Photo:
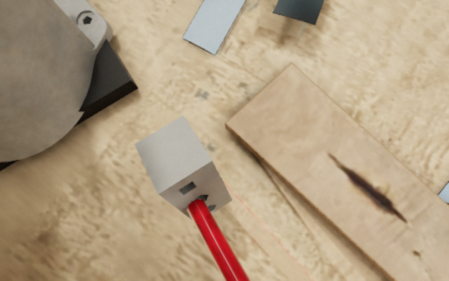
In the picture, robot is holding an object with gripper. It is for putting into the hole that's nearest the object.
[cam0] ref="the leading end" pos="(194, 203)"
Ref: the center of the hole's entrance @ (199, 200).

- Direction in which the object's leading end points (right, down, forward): [-0.51, -0.71, 0.48]
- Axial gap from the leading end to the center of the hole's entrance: 0 mm
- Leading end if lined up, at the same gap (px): (199, 201)
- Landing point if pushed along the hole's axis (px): (193, 202)
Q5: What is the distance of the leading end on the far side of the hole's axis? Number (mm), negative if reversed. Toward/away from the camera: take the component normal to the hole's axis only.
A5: -2
